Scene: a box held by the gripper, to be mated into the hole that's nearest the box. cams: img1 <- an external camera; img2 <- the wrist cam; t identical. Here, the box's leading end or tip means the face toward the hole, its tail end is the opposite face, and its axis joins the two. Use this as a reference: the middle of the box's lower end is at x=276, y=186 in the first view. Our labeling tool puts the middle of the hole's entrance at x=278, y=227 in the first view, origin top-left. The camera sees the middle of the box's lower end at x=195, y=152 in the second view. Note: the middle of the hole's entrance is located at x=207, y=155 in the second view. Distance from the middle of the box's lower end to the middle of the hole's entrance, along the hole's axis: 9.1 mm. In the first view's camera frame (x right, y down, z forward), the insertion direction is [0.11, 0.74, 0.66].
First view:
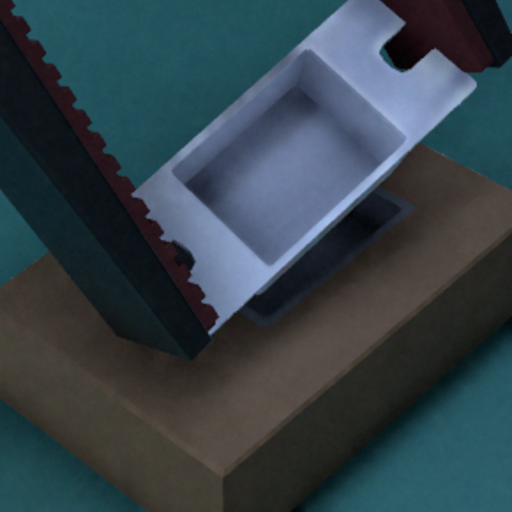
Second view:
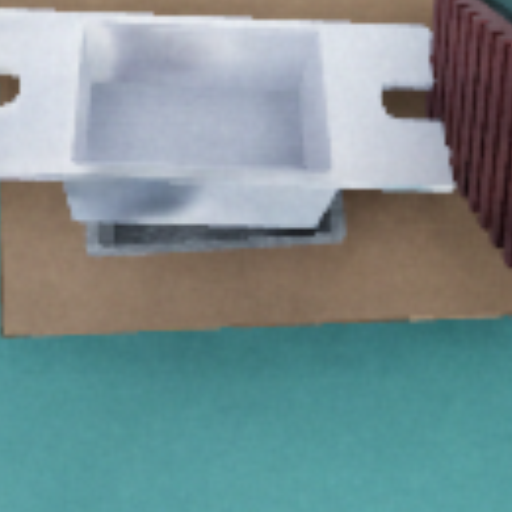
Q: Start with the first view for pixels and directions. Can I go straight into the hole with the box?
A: Not yet. Tilt the box's tail end 8° to the left and 28° away from the viewer, pivoting on its leading end. Then push it straight in.
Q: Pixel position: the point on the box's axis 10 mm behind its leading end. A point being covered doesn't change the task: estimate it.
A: x=284, y=164
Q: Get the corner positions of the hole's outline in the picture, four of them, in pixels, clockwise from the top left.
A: x=152, y=246, x=288, y=145, x=403, y=208, x=266, y=318
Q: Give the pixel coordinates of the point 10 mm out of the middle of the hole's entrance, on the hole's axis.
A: x=279, y=183
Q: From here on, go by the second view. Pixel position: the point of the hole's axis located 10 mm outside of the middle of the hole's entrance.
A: x=193, y=147
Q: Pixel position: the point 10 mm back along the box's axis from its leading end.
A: x=200, y=113
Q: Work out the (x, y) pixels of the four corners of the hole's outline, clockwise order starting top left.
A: x=92, y=83, x=318, y=61, x=332, y=233, x=98, y=247
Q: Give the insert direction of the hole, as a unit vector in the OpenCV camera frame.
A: [0.20, 0.15, 0.97]
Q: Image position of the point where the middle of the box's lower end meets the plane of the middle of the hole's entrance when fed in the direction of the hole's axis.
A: x=207, y=159
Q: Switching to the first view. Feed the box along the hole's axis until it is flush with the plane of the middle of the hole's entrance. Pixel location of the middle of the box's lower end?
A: x=275, y=225
